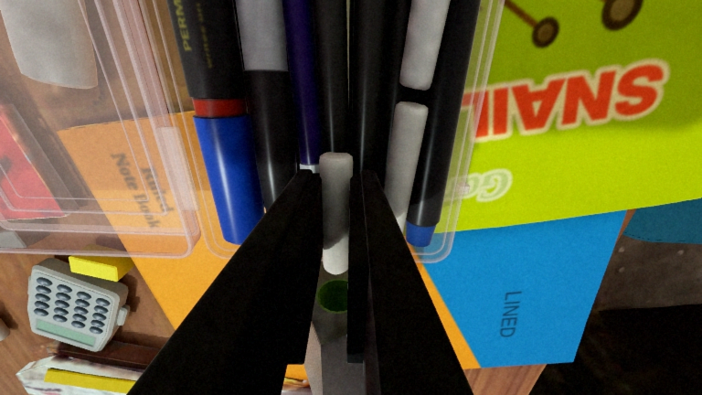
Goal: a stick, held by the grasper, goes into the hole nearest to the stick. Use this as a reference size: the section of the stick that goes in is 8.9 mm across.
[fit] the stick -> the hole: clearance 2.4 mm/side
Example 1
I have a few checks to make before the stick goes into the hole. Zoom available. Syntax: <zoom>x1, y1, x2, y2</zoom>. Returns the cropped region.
<zoom>240, 140, 430, 330</zoom>
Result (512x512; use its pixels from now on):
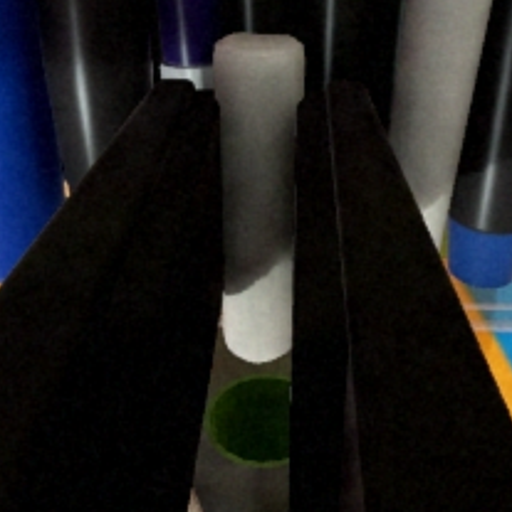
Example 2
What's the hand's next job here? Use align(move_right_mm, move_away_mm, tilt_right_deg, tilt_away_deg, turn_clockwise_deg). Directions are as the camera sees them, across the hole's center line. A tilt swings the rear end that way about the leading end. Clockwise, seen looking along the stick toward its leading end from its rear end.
align(0.6, -0.4, 0, -4, 0)
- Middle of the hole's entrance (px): (265, 416)
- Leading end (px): (260, 343)
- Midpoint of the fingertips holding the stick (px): (260, 181)
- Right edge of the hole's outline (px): (321, 415)
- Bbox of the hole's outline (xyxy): [210, 377, 320, 461]
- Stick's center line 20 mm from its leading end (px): (260, 189)
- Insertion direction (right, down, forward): [-0.02, 0.90, 0.43]
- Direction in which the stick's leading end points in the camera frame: [-0.02, 0.93, 0.37]
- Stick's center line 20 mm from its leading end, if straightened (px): (259, 195)
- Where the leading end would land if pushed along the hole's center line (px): (260, 414)
